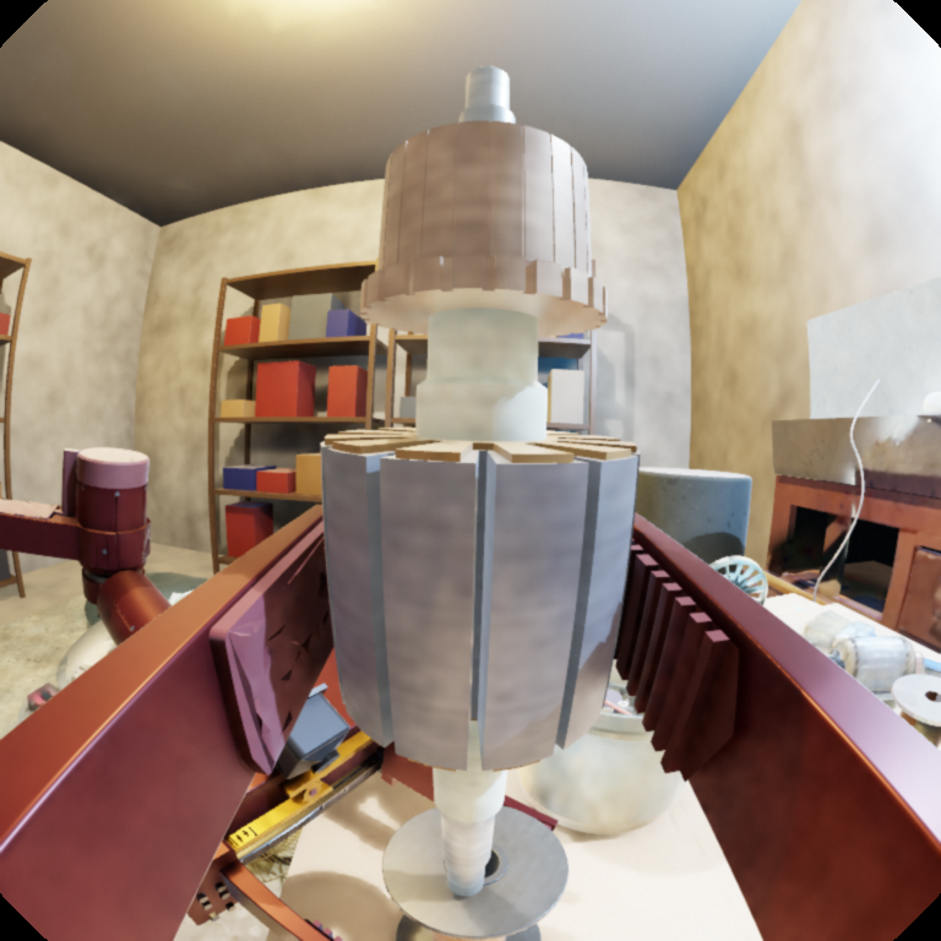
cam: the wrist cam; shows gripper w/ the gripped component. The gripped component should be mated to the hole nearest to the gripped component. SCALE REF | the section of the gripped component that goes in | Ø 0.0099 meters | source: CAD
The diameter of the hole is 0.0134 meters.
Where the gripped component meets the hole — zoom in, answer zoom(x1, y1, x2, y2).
zoom(360, 761, 540, 941)
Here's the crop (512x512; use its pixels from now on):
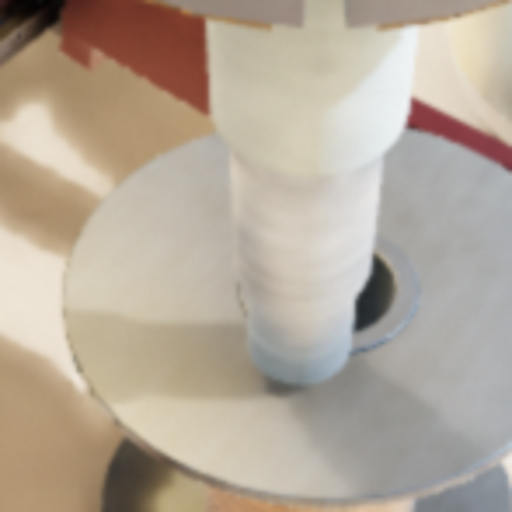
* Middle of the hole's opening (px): [328, 286]
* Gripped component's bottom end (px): [299, 348]
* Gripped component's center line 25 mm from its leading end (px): [304, 231]
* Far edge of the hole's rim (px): [331, 239]
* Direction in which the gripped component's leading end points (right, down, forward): [-0.02, 0.99, 0.15]
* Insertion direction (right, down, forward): [-0.03, 1.00, 0.07]
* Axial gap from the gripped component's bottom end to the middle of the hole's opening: 1.5 mm
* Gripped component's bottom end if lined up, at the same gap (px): [329, 279]
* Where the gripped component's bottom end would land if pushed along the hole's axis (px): [298, 355]
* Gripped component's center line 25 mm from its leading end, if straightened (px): [307, 213]

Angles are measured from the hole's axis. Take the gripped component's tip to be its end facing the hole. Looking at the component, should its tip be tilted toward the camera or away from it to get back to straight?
toward

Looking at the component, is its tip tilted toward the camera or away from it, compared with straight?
away

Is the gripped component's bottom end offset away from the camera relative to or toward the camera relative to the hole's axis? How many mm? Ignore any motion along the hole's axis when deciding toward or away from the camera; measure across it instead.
9.9 mm toward

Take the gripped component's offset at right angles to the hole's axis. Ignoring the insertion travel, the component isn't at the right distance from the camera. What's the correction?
Move it farther from the camera.
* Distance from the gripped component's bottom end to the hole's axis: 10.2 mm
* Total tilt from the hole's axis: 5 deg
